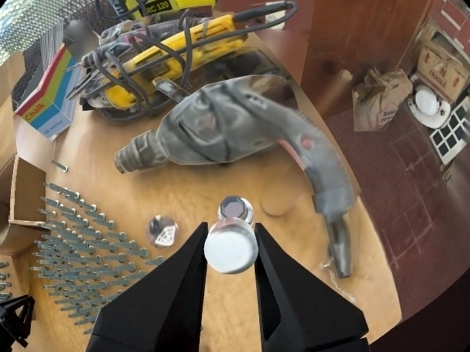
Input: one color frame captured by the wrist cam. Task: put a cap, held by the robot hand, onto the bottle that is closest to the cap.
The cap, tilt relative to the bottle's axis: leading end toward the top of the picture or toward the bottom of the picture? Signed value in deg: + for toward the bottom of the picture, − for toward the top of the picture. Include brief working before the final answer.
Leading end at (231, 239)
20 mm back along its center line: (230, 251)
If it were straight, that would be at (226, 237)
The difference has a component of 14.1 px toward the bottom of the picture
At about 2.09 px/mm, that's 14.1 / 2.09 = 6.7 mm
Its top leans asin(6.7 / 20) = 20° that way, so its leading end points toward the top of the picture
So: -20

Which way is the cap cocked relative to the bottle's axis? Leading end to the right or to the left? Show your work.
Leading end at (231, 239)
20 mm back along its center line: (230, 251)
If it were straight, that would be at (226, 237)
The difference has a component of 4.1 px to the right
At about 2.11 px/mm, that's 4.1 / 2.11 = 1.9 mm
Its top leans asin(1.9 / 20) = 5° that way, so its leading end points to the left
So: Left

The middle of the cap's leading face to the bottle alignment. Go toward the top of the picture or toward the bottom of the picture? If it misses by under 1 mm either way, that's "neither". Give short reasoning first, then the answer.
Leading end at (231, 239), bottle at (232, 207)
Gap along the axis ≈ 46.5 mm
Pushed straight on, it lands at (238, 242)
Its miss has a component of 35.4 px toward the bottom of the picture
Scale that way ≈ 1.21 px/mm
Offset = 35.4 / 1.21 = 29.3 mm
So: Up
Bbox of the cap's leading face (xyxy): [207, 216, 255, 261]
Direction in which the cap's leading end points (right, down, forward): [0.00, 0.03, 1.00]
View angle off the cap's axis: 17°
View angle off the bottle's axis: 14°
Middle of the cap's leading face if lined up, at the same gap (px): (224, 191)
